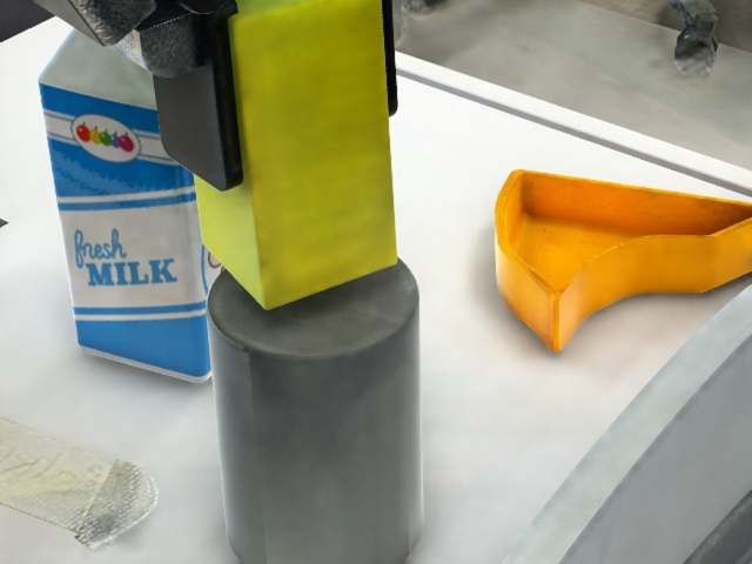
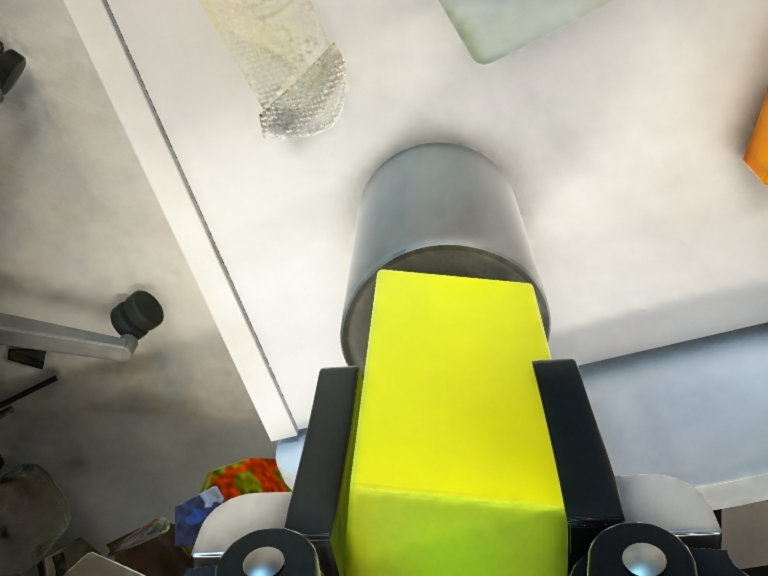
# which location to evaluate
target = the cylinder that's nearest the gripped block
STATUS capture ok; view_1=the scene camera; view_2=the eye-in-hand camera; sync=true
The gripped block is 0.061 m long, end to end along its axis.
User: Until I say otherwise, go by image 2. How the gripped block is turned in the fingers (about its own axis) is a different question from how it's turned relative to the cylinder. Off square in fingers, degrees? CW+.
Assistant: +10.0°
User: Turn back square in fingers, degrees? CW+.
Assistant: -10.0°
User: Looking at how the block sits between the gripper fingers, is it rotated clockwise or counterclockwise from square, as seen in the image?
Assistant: Clockwise
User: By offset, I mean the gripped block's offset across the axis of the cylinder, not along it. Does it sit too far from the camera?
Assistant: No.
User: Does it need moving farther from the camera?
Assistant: Yes.
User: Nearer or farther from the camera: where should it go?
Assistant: farther
